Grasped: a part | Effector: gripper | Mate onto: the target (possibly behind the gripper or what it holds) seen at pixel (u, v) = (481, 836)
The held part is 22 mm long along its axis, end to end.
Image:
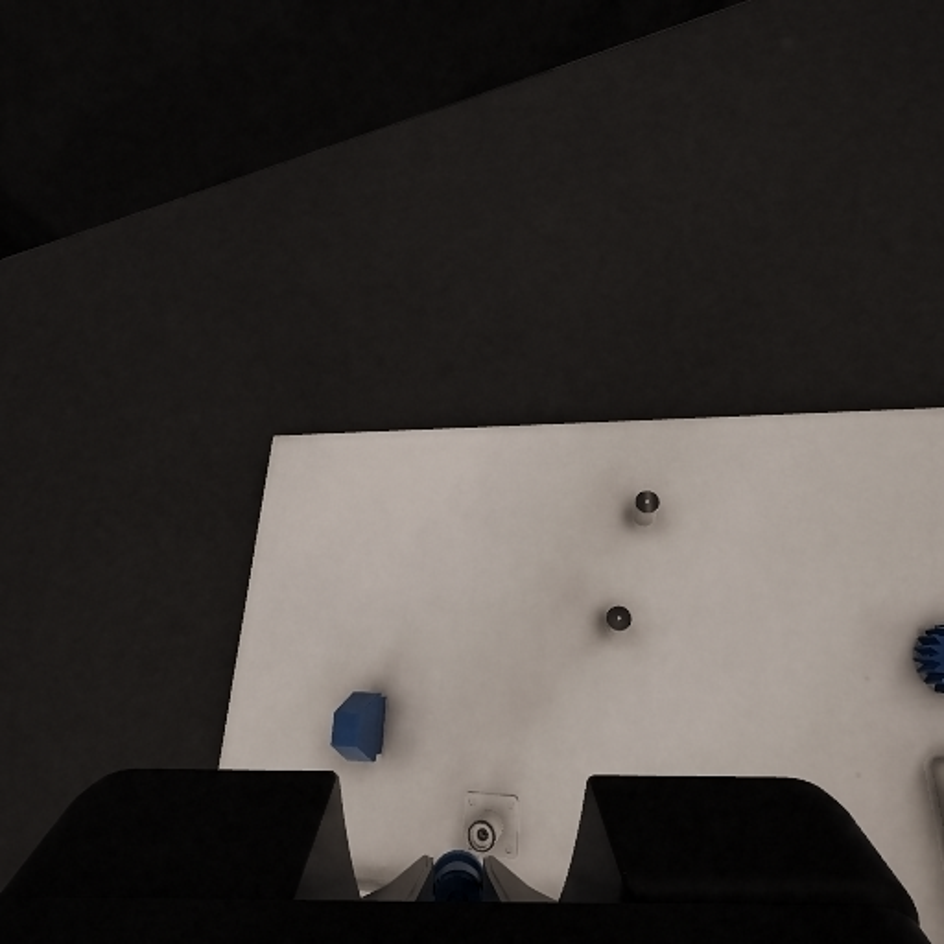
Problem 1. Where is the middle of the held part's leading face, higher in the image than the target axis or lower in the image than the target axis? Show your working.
Leading end at [457, 882], target at [481, 836]
Gap along the axis ≈ 30.4 mm
Pushed straight on, it lands at [481, 850]
Its miss has a component of 14.3 px toward the bottom of the picture
Scale that way ≈ 3.89 px/mm
Offset = 14.3 / 3.89 = 3.7 mm
Answer: Lower
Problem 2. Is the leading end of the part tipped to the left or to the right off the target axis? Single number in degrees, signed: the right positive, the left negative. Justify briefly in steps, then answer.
Leading end at [457, 882]
10 mm back along its center line: [457, 896]
If it were straight, that would be at [448, 896]
The difference has a component of 9.0 px to the right
At about 4.2 px/mm, that's 9.0 / 4.2 = 2.1 mm
Its rear end leans asin(2.1 / 10) = 12° that way, so its leading end points to the left
Answer: -12
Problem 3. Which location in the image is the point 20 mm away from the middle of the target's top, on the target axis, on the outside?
[467, 854]
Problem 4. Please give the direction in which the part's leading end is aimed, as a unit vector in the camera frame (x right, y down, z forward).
[-0.01, 0.34, 0.94]
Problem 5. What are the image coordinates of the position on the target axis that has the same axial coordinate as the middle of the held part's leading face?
[458, 865]
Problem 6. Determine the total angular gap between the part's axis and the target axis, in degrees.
12
